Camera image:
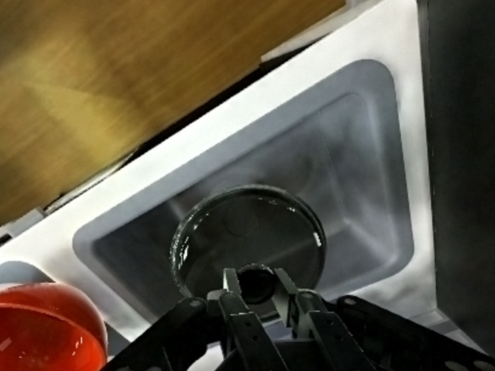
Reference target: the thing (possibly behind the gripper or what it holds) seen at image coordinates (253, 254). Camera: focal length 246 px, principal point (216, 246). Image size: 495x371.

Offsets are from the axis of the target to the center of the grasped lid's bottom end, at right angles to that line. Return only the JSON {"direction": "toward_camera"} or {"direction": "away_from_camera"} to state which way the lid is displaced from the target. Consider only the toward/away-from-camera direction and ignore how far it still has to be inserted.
{"direction": "toward_camera"}

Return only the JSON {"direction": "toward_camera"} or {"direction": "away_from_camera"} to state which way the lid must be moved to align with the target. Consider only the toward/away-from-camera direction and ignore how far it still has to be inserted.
{"direction": "away_from_camera"}

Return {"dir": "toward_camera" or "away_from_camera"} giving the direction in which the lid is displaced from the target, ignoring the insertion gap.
{"dir": "toward_camera"}

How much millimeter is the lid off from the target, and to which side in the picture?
6.1 mm to the left

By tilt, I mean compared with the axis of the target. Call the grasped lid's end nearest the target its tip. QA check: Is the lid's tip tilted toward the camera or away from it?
The tip is tilted 7° away from the camera.

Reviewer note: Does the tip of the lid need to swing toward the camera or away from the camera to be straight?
The tip needs to swing 7° toward the camera.

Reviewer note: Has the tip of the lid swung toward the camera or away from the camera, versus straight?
The tip has swung 7° away from the camera.
